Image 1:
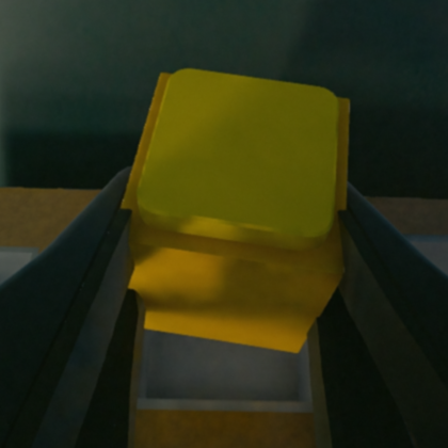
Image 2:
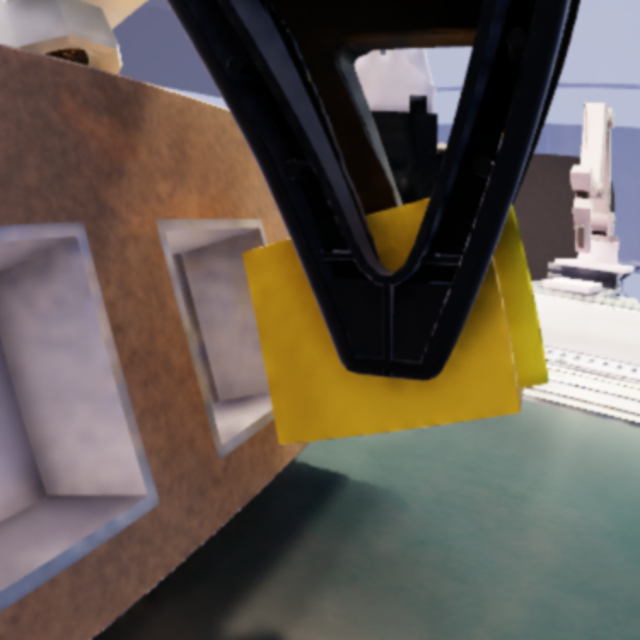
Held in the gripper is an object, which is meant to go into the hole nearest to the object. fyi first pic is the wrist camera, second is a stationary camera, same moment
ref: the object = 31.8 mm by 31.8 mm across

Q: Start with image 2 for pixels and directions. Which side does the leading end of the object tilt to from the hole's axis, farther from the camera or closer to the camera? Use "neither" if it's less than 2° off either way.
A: neither

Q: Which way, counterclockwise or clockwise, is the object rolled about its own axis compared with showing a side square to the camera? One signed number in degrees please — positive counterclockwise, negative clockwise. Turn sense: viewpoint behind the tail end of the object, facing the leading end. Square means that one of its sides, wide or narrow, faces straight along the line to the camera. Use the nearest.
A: -1

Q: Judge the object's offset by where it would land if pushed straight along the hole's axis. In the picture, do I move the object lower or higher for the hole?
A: Move it higher in the picture.

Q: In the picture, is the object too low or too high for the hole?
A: It's too low in the picture.

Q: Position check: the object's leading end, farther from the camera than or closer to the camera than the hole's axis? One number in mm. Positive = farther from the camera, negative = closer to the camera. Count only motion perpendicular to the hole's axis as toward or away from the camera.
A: 0

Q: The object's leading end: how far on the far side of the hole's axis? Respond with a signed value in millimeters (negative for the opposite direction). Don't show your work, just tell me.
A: 0

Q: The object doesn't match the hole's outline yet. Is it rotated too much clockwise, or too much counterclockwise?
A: It's rotated too much clockwise.

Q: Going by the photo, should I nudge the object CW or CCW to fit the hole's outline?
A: Nudge it 8° CCW.

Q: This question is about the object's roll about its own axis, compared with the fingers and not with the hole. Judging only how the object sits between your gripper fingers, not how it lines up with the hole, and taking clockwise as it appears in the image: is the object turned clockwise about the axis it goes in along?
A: Yes

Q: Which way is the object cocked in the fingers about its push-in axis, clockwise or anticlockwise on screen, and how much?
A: clockwise, 8°
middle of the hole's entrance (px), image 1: (225, 311)
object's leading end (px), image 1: (229, 266)
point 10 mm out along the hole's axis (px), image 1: (226, 295)
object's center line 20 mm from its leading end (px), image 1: (235, 221)
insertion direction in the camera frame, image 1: [-0.03, 0.53, 0.84]
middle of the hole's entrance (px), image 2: (243, 321)
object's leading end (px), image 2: (300, 342)
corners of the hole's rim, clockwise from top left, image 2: (165, 231), (259, 227), (300, 388), (221, 445)
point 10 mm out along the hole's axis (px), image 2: (290, 310)
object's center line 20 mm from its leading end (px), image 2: (403, 320)
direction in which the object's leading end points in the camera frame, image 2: [-0.80, 0.18, 0.57]
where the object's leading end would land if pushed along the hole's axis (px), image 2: (250, 352)
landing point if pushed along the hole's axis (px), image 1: (228, 286)
